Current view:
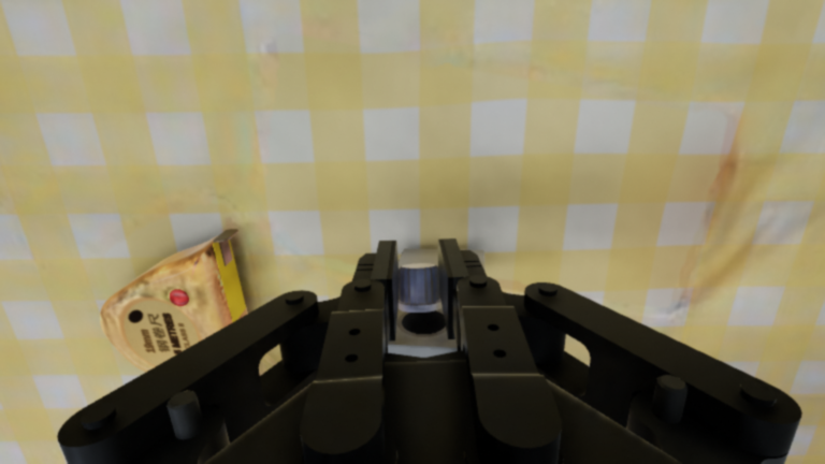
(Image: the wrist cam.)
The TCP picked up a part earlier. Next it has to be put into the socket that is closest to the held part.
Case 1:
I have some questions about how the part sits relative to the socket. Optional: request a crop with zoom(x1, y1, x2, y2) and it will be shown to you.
zoom(370, 240, 480, 350)
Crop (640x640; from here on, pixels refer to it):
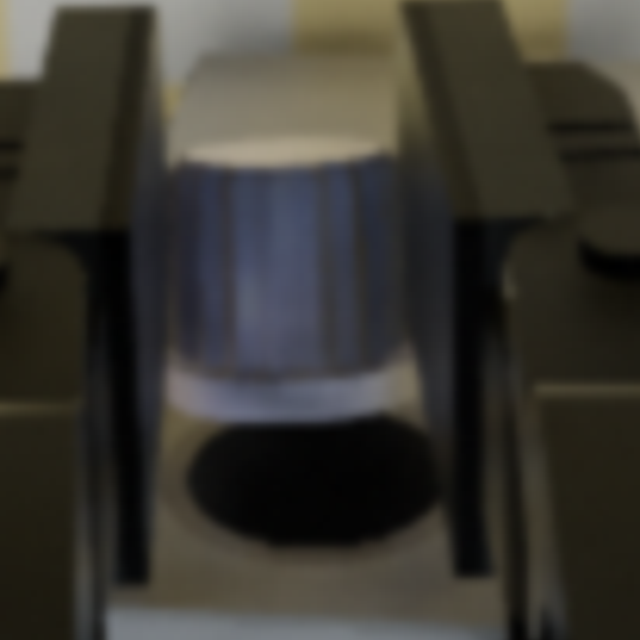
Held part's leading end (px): (292, 391)
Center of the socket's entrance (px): (317, 472)
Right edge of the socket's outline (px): (449, 468)
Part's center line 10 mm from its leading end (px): (286, 244)
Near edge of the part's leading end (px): (293, 422)
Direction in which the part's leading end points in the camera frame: [0.04, 1.00, 0.05]
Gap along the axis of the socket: 6 mm
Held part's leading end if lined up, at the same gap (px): (314, 389)
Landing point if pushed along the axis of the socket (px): (295, 474)
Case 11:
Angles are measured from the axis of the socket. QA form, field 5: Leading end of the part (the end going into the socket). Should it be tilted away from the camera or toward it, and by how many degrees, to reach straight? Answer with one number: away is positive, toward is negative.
17°
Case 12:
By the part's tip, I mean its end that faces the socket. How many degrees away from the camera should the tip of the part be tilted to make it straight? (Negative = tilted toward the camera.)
17°
